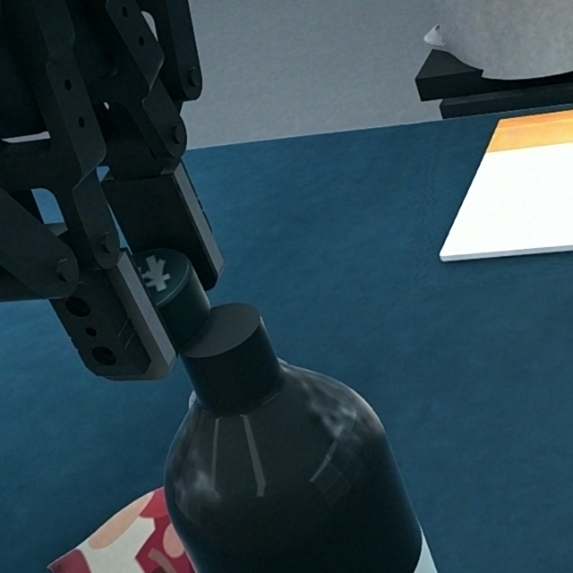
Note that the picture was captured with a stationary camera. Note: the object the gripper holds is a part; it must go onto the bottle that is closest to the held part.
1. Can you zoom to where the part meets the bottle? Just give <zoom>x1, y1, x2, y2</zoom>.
<zoom>10, 130, 350, 470</zoom>
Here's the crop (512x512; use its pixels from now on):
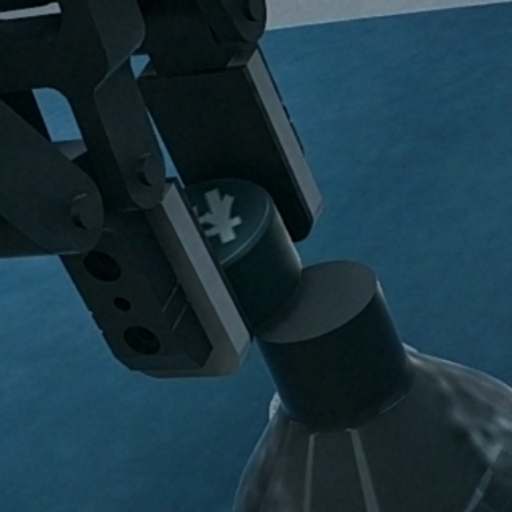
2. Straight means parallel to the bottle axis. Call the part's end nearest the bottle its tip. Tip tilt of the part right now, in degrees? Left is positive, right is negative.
-2°
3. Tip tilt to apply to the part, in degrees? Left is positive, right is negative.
+2°
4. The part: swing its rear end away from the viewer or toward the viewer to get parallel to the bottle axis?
Away
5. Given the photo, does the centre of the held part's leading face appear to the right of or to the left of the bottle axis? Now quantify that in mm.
Left, 14 mm
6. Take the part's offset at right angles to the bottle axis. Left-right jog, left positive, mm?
-14 mm
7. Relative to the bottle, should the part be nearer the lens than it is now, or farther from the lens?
Nearer
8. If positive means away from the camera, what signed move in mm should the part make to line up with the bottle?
-9 mm
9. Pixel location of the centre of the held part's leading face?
(223, 292)
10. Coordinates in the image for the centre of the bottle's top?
(311, 300)
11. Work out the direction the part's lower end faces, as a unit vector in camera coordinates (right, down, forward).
[0.32, 0.77, 0.56]
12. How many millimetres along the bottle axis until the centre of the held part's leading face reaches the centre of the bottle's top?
3 mm
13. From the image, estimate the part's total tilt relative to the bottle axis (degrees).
5°
